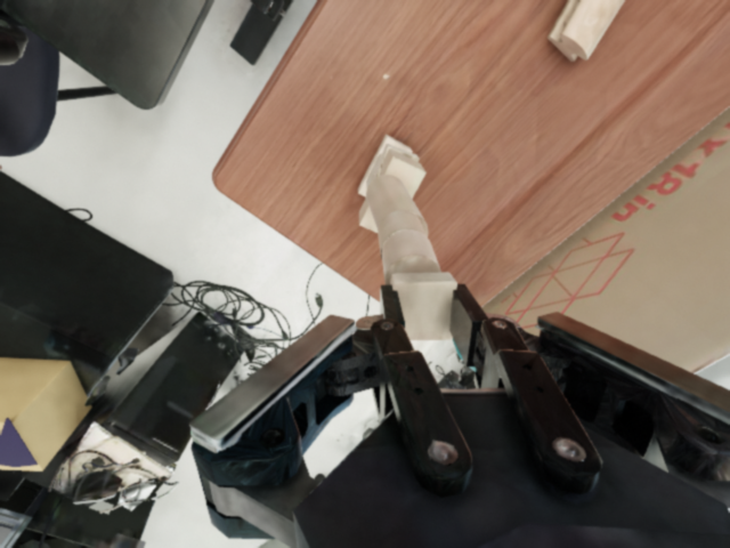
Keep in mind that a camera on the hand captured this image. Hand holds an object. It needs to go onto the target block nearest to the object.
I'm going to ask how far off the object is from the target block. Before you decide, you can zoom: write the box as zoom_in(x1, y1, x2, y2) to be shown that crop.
zoom_in(340, 210, 490, 360)
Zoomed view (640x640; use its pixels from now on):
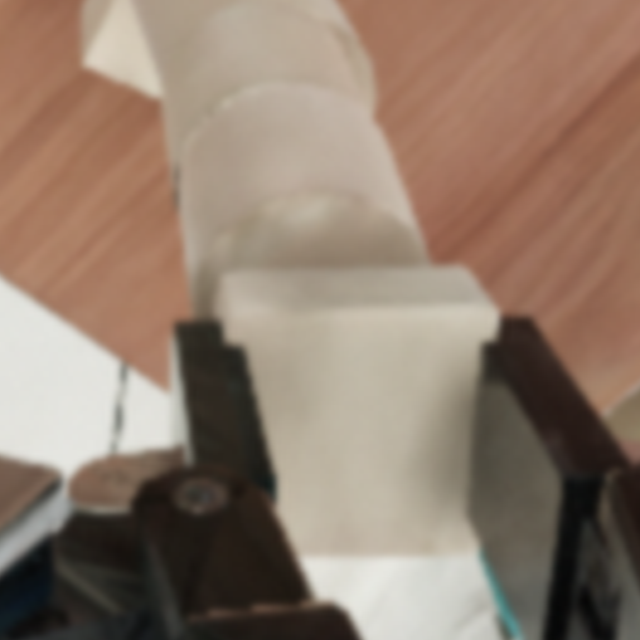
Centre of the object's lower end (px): [335, 386]
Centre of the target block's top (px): [313, 300]
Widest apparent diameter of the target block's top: 246 px
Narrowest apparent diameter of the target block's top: 204 px
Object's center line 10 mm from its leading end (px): [349, 420]
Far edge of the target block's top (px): [337, 396]
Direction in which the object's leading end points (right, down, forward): [-0.01, -0.32, 0.95]
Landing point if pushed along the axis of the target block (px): [330, 363]
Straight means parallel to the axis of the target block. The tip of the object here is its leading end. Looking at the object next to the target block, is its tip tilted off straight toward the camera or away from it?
Its tip is tilted off away from the camera.
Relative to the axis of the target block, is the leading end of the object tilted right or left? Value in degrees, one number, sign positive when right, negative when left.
-3
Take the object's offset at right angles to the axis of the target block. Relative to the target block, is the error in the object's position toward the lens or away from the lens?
Away from the lens
